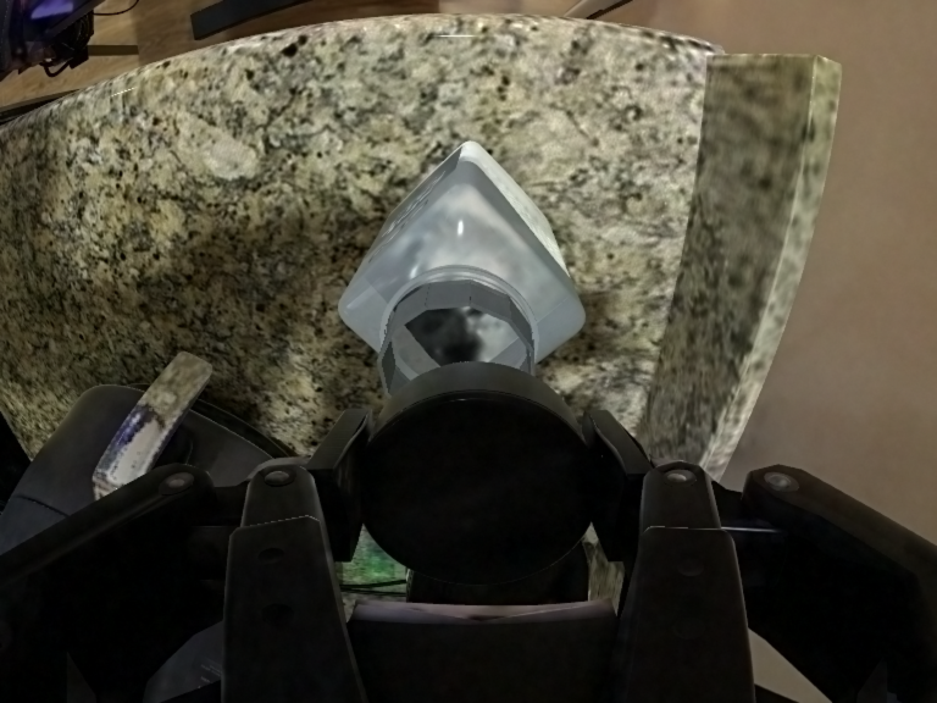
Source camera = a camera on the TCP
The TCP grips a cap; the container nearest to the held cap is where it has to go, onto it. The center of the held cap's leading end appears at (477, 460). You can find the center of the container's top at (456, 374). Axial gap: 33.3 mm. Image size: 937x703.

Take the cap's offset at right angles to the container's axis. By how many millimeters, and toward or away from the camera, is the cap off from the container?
3.2 mm away from the camera.

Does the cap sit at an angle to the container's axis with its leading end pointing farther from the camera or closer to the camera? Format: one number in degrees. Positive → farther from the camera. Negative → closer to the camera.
12

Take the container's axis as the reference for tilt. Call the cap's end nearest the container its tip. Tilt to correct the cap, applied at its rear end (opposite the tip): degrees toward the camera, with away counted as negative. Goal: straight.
-12°
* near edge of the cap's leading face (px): (482, 360)
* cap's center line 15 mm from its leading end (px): (477, 497)
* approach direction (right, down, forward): [0.02, -0.54, 0.84]
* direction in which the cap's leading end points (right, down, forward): [0.01, -0.35, 0.94]
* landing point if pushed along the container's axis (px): (478, 383)
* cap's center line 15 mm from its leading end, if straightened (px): (477, 506)
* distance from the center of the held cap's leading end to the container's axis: 7.4 mm
